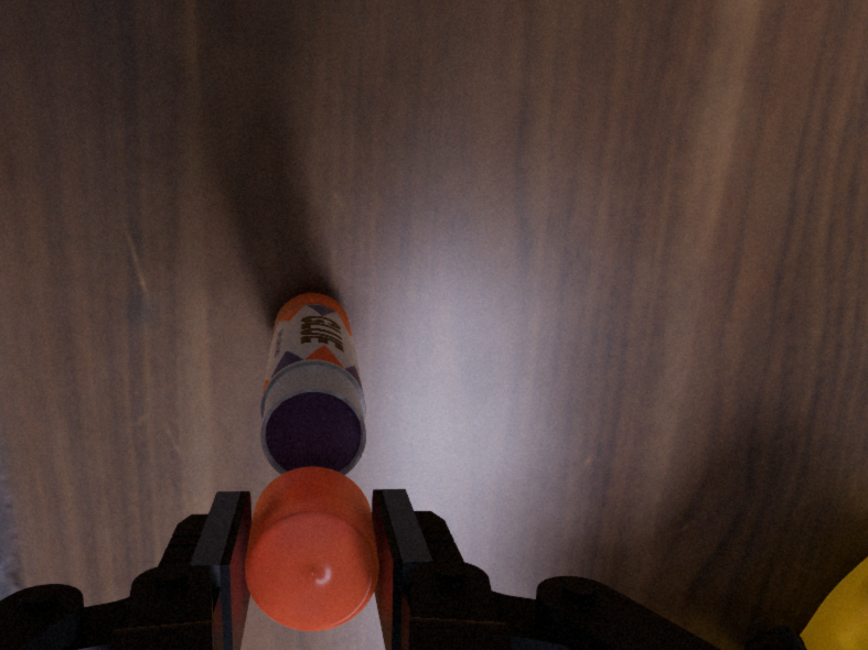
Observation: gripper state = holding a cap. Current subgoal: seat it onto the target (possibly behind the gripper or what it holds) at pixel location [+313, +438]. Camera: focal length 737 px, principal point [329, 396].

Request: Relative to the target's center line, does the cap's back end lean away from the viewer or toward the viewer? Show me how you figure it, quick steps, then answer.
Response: Leading end at [312, 523]
20 mm back along its center line: [312, 561]
If it were straight, that would be at [312, 574]
The difference has a component of 12.0 px toward the viewer
At about 4.24 px/mm, that's 12.0 / 4.24 = 2.8 mm
Its back end leans asin(2.8 / 20) = 8° that way, so its leading end points away from the viewer
Answer: toward

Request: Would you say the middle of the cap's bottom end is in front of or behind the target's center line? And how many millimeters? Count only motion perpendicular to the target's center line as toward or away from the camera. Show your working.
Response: Leading end at [312, 523], target at [313, 438]
Gap along the axis ≈ 12.0 mm
Pushed straight on, it lands at [312, 497]
Its miss has a component of 59.8 px away from the viewer
Scale that way ≈ 3.78 px/mm
Offset = 59.8 / 3.78 = 15.8 mm
Answer: behind, 15.8 mm

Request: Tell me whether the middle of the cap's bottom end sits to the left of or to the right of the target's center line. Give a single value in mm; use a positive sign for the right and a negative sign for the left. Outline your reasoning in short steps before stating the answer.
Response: Leading end at [312, 523], target at [313, 438]
Gap along the axis ≈ 12.0 mm
Pushed straight on, it lands at [312, 497]
Its miss has a component of 1.7 px to the left
Scale that way ≈ 4.2 px/mm
Offset = 1.7 / 4.2 = 0.4 mm
Answer: -0.4
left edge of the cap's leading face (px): [252, 523]
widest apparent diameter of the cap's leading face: 120 px
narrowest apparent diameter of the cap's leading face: 112 px
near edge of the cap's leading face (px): [312, 466]
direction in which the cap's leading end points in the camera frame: [-0.02, -0.22, 0.98]
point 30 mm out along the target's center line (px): [314, 500]
